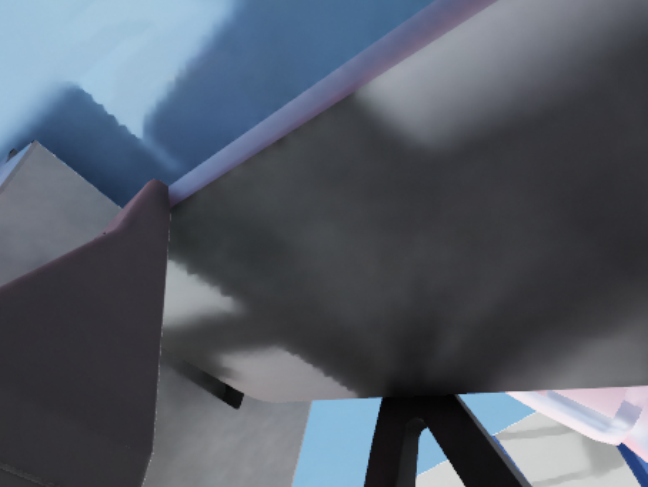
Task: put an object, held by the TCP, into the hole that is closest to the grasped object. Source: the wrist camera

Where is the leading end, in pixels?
(170, 337)
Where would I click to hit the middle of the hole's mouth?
(158, 340)
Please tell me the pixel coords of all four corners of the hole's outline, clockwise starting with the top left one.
(60, 253), (247, 382), (238, 411), (41, 284)
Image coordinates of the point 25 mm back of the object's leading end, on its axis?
(211, 326)
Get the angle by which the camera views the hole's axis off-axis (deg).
36
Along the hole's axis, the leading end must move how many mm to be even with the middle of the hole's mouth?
6.2 mm
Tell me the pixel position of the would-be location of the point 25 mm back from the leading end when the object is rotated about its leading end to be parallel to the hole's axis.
(223, 325)
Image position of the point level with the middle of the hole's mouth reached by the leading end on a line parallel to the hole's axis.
(159, 339)
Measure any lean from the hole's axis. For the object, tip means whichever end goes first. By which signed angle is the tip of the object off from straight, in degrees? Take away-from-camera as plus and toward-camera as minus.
+10°
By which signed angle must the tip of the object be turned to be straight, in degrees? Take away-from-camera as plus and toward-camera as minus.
-10°
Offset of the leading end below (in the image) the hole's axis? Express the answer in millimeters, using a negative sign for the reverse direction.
-0.2
